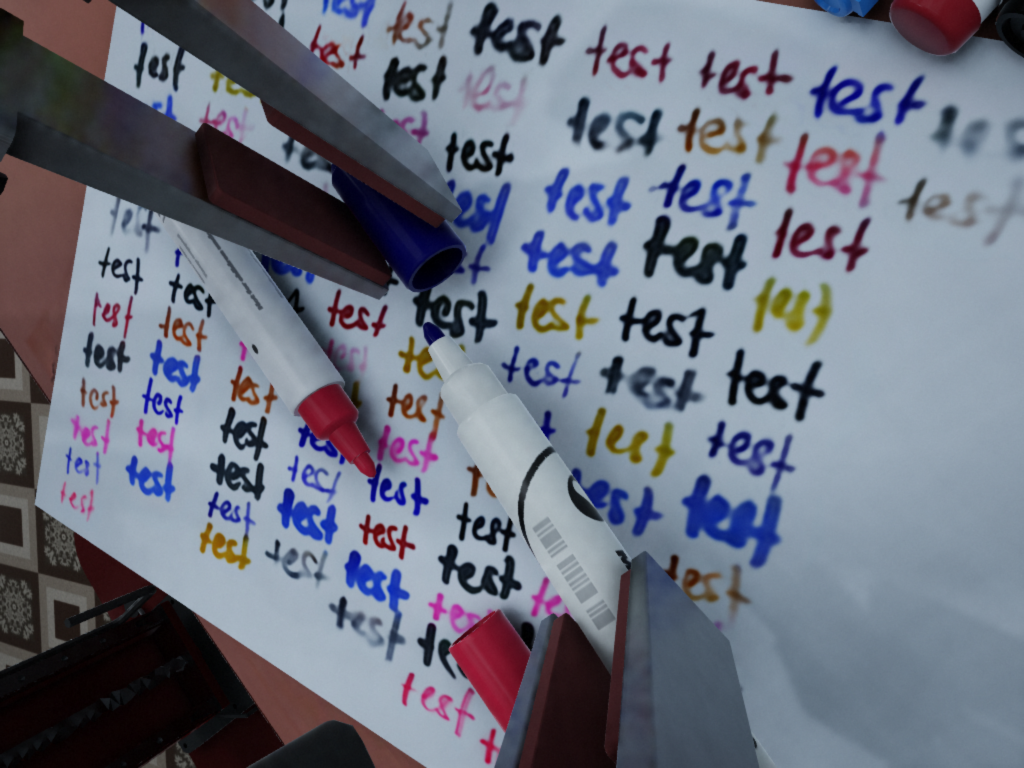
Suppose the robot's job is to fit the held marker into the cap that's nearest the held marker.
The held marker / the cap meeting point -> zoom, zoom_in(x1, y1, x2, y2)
zoom_in(290, 140, 560, 410)
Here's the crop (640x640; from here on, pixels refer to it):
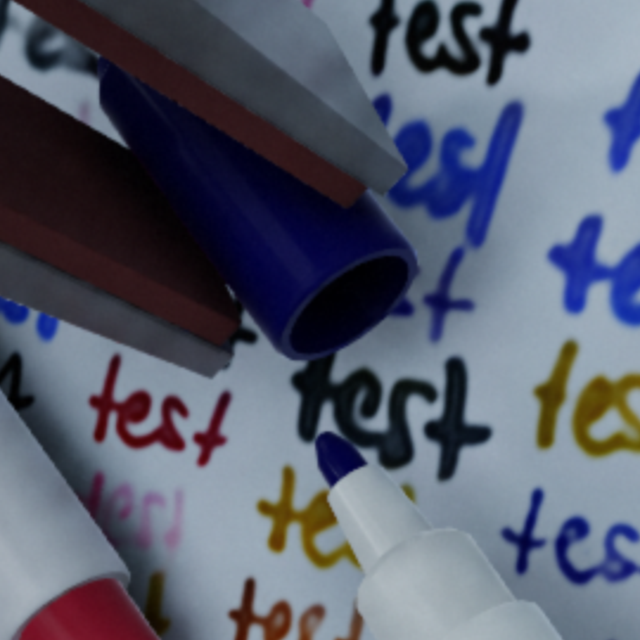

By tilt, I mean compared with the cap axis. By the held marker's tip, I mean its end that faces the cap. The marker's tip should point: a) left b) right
a

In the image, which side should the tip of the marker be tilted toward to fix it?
Left

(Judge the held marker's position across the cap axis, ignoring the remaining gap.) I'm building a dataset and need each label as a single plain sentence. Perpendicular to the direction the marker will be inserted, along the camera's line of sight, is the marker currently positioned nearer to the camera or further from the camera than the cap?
It is positioned further from the camera.

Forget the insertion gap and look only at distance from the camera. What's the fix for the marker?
Move it toward the camera.

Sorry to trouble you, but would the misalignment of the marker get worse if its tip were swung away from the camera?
Yes

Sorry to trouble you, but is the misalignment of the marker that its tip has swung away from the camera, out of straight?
Yes

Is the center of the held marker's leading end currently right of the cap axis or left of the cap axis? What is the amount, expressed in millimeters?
Left, 9.6 mm

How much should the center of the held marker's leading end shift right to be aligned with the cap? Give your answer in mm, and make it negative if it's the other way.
9.6
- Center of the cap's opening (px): (349, 306)
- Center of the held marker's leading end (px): (320, 432)
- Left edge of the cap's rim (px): (292, 349)
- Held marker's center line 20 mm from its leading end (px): (427, 592)
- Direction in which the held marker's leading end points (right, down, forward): [-0.54, -0.78, 0.30]
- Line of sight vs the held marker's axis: 64 degrees
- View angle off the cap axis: 66 degrees
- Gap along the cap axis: 6.0 mm
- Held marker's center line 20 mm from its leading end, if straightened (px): (438, 592)
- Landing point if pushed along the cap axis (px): (286, 386)
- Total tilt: 6 degrees
